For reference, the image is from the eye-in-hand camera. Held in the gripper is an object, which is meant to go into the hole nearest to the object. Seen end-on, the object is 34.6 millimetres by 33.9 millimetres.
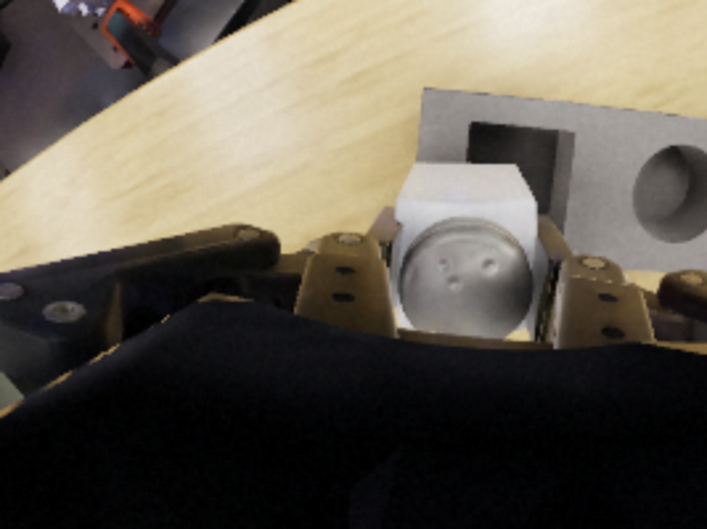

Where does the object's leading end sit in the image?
(464, 214)
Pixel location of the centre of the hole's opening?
(517, 180)
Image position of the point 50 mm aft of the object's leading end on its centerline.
(465, 267)
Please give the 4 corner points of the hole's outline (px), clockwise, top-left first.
(469, 121), (576, 131), (563, 236), (459, 228)
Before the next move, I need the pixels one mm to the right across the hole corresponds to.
2.8
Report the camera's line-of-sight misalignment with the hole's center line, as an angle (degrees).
11°
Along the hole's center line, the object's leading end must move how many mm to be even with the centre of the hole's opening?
Unclear from nearly end-on: about 0 to 19 mm. A look from the side would settle it.
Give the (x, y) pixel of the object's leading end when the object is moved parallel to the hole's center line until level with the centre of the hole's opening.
(464, 206)
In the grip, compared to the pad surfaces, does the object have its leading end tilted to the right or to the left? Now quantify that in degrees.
Left, 1°
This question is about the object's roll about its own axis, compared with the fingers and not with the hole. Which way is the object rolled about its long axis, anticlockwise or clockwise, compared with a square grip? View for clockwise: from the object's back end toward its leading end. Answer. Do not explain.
Anticlockwise
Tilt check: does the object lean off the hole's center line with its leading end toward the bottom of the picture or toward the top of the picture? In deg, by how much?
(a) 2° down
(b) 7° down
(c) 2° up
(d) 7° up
c
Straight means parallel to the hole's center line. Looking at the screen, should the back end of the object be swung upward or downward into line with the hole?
upward
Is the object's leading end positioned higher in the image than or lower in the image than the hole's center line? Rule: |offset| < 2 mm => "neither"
Lower
